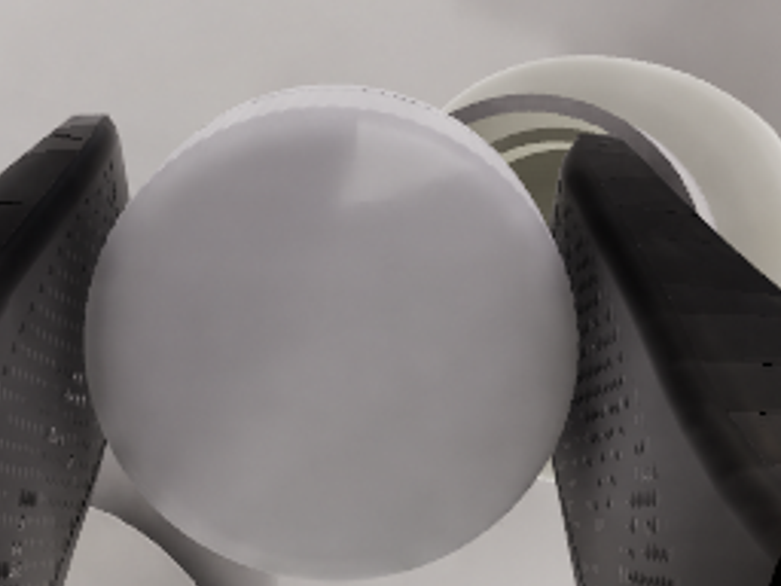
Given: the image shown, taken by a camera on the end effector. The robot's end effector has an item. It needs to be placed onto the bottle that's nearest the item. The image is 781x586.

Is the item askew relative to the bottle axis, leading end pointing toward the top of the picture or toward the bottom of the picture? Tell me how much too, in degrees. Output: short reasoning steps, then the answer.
Leading end at (335, 305)
10 mm back along its center line: (332, 334)
If it were straight, that would be at (296, 308)
The difference has a component of 25.4 px toward the bottom of the picture
At about 12.32 px/mm, that's 25.4 / 12.32 = 2.1 mm
Its back end leans asin(2.1 / 10) = 12° that way, so its leading end points toward the top of the picture
=> up, 12°
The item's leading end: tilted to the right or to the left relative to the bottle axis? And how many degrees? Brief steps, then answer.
Leading end at (335, 305)
10 mm back along its center line: (332, 334)
If it were straight, that would be at (296, 308)
The difference has a component of 33.3 px to the right
At about 11.72 px/mm, that's 33.3 / 11.72 = 2.8 mm
Its back end leans asin(2.8 / 10) = 16° that way, so its leading end points to the left
=> left, 16°
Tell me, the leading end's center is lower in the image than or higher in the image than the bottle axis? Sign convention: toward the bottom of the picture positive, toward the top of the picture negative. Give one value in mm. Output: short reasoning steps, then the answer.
Leading end at (335, 305), bottle at (526, 274)
Gap along the axis ≈ 8.7 mm
Pushed straight on, it lands at (365, 302)
Its miss has a component of 28.9 px toward the bottom of the picture
Scale that way ≈ 10.78 px/mm
Offset = 28.9 / 10.78 = 2.7 mm
=> +2.7
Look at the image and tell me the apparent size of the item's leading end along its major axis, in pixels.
440 px
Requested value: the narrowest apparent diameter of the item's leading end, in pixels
422 px
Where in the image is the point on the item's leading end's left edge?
(117, 313)
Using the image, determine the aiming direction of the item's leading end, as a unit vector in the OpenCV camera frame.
[-0.05, -0.01, 1.00]
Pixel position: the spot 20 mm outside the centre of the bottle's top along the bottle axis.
(478, 276)
